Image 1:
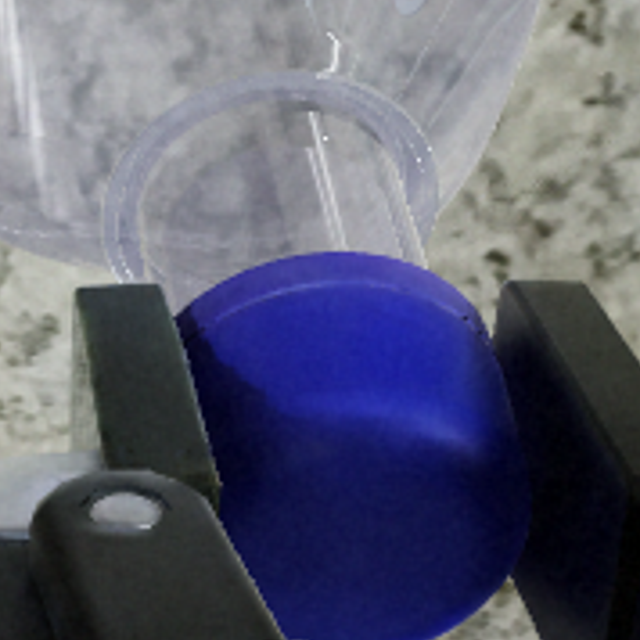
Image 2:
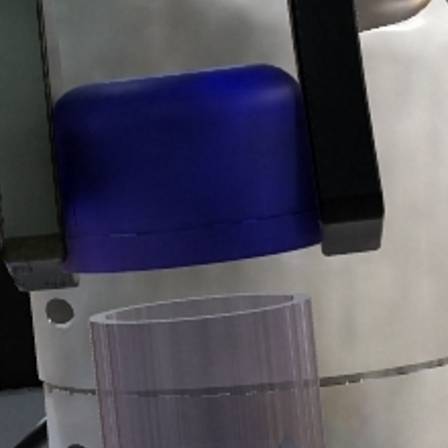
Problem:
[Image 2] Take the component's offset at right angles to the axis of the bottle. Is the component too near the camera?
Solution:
No

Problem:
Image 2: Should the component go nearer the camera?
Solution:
Yes

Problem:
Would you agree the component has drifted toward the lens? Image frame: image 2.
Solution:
No
